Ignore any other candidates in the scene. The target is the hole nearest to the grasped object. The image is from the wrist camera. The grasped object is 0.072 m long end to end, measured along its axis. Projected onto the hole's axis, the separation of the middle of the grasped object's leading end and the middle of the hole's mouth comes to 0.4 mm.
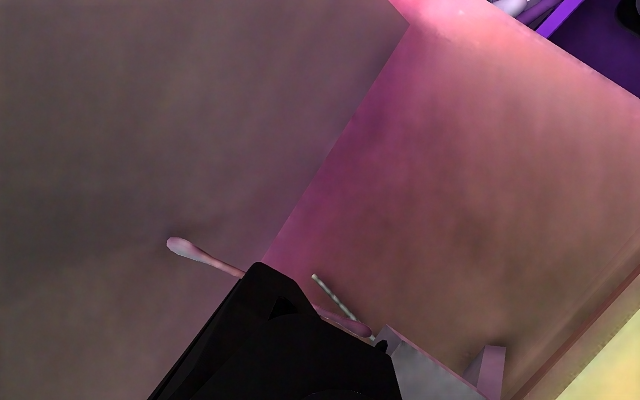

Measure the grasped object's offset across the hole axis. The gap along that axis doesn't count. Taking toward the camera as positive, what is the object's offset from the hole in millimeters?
-9.2 mm
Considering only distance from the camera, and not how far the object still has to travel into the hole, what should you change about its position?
Move it closer to the camera
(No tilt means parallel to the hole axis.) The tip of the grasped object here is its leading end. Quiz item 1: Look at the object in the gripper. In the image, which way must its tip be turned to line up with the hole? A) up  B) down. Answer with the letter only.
B
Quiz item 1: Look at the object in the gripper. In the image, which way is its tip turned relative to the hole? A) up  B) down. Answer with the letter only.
A
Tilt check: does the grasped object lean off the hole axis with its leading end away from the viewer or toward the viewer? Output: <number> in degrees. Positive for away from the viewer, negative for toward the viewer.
11
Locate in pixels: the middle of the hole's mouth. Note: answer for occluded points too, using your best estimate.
(379, 350)
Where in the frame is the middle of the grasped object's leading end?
(370, 334)
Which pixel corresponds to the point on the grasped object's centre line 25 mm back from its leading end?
(309, 306)
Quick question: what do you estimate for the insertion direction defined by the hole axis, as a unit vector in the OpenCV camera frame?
[0.76, 0.58, 0.28]
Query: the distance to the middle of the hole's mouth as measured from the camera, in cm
18.2 cm
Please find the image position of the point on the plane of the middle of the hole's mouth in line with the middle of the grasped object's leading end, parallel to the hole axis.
(371, 335)
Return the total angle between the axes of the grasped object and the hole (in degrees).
14
